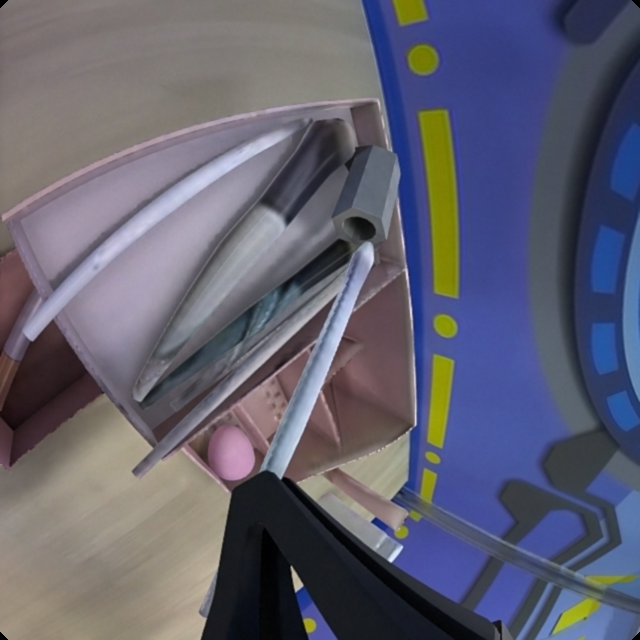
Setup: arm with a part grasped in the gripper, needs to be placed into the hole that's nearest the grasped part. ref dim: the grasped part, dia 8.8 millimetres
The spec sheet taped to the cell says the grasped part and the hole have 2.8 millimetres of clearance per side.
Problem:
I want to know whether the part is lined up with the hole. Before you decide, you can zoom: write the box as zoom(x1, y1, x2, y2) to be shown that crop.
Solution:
zoom(300, 210, 440, 350)
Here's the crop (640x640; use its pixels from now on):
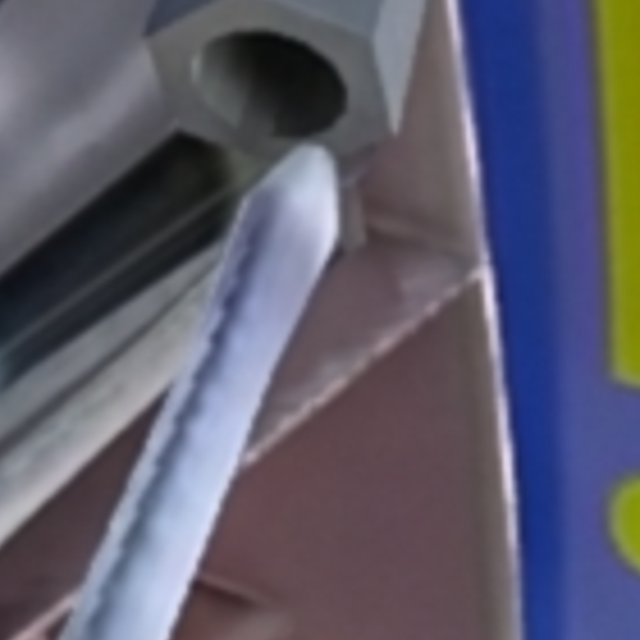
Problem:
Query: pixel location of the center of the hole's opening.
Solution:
[269, 86]
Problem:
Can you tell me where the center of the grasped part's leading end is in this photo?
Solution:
[314, 159]
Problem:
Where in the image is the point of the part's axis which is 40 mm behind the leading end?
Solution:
[161, 524]
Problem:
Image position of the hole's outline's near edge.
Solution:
[283, 33]
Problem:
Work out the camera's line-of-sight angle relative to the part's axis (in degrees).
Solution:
47°
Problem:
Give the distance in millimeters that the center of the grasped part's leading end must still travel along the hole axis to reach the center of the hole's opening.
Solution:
3.2 mm
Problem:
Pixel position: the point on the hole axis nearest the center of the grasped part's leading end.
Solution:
[262, 111]
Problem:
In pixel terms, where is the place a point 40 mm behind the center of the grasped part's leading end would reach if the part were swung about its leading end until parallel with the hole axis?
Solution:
[205, 554]
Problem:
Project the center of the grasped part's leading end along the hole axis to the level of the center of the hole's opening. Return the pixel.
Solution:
[320, 134]
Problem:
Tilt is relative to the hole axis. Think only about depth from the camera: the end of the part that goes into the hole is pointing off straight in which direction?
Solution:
Away from the camera
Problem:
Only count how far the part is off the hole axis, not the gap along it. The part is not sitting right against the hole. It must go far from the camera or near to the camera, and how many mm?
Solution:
Near to the camera, by 4.5 mm.
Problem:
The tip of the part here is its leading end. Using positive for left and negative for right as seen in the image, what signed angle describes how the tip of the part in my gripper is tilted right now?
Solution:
-6°
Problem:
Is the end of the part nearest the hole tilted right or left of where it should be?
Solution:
right
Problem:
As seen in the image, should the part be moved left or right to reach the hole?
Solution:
Left
